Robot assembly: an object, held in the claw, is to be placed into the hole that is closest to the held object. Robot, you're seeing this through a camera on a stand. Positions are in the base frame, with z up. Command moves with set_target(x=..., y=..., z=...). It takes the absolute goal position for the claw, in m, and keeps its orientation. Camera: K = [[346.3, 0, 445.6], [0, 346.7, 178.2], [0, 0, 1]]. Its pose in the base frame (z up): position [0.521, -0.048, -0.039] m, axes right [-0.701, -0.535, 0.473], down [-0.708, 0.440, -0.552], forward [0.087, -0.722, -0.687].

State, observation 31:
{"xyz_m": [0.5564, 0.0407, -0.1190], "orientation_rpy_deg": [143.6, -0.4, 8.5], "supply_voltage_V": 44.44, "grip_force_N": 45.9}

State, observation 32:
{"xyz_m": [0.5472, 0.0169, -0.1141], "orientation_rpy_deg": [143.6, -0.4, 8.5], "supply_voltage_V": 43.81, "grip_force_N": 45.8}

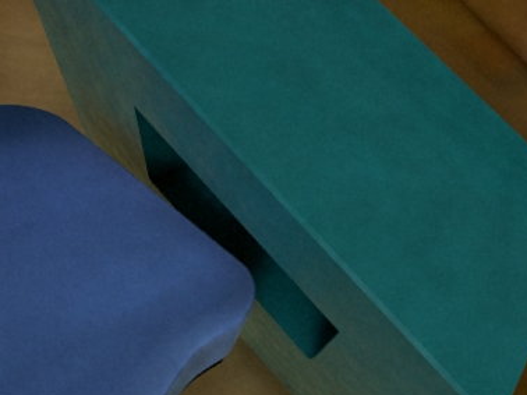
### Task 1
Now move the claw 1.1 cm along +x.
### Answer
set_target(x=0.5582, y=0.0169, z=-0.1141)
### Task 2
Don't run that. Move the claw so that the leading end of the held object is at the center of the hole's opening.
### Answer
set_target(x=0.5359, y=0.0105, z=-0.1124)
